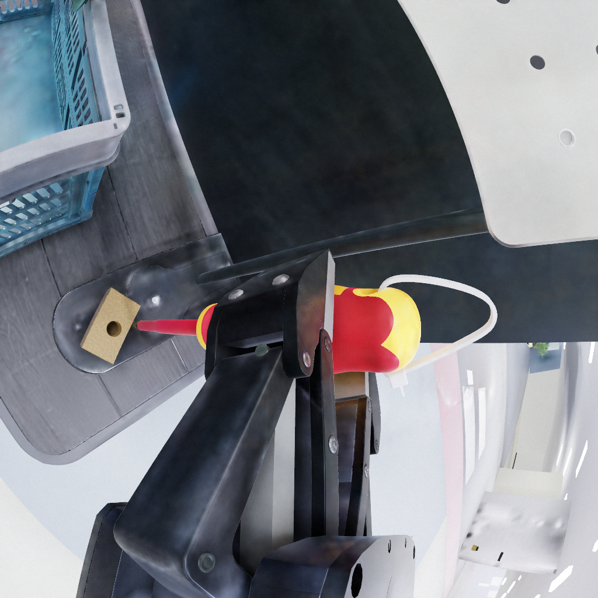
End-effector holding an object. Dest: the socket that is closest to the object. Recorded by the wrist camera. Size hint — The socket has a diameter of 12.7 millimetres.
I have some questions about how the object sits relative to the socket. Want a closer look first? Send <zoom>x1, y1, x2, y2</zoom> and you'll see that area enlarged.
<zoom>80, 270, 180, 370</zoom>
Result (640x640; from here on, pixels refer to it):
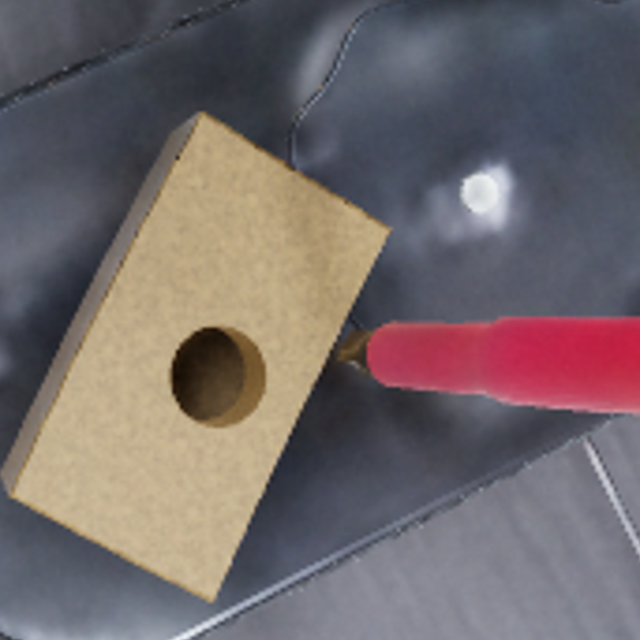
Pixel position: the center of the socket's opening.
(218, 376)
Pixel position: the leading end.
(344, 352)
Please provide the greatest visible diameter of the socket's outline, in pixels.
102
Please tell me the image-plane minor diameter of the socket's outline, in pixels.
96
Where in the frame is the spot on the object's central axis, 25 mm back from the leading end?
(426, 357)
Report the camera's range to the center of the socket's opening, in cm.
24.7 cm
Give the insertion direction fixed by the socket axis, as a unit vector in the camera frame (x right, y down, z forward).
[-0.70, 0.06, 0.72]
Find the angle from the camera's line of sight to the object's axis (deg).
22
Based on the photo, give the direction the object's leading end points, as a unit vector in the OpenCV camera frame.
[-0.81, 0.05, 0.58]
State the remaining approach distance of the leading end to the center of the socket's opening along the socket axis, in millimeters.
Hard to tell from nearly end-on: roughly 0 to 25 mm. A side view would help.
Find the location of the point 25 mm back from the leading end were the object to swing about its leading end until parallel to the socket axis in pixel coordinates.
(390, 356)
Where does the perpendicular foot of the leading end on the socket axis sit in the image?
(224, 377)
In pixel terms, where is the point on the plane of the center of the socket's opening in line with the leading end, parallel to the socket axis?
(335, 351)
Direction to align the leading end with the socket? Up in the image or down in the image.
Down
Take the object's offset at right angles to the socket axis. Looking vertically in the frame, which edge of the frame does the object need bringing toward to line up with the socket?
The bottom edge
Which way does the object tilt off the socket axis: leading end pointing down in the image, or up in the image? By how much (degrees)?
0°
